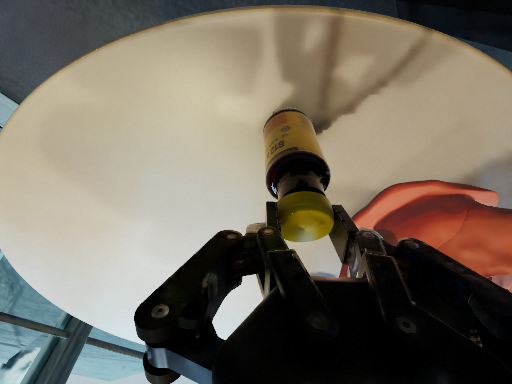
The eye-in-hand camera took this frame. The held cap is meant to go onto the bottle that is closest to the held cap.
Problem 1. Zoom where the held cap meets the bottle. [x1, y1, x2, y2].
[250, 180, 350, 280]
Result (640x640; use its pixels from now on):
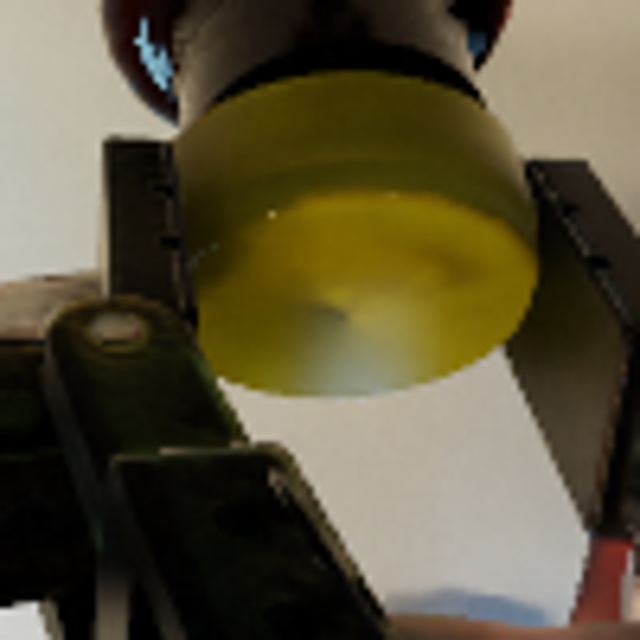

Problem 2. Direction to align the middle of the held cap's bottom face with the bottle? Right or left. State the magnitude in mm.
right, 1.5 mm

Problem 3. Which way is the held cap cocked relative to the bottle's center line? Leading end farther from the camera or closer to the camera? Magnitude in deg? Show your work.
If it were straight, the held cap would be seen about 47° from end-on
It's seen about 53° from end-on
Its rear end leans 53 - 47 = 6° farther from the camera, so its leading end points closer to the camera
Final answer: closer, 6°

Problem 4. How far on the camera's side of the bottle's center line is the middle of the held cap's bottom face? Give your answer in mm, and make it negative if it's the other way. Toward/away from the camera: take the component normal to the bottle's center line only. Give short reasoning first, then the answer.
Leading end at (331, 194), bottle at (338, 156)
Gap along the axis ≈ 2.6 mm
Pushed straight on, it lands at (328, 177)
Its miss has a component of 18.9 px farther from the camera
Scale that way ≈ 6.45 px/mm
Offset = 18.9 / 6.45 = 2.9 mm
Final answer: -2.9
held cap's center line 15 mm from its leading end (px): (347, 312)
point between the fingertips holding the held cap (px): (330, 227)
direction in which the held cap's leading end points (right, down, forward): [0.01, -0.75, 0.66]
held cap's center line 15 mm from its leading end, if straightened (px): (351, 301)
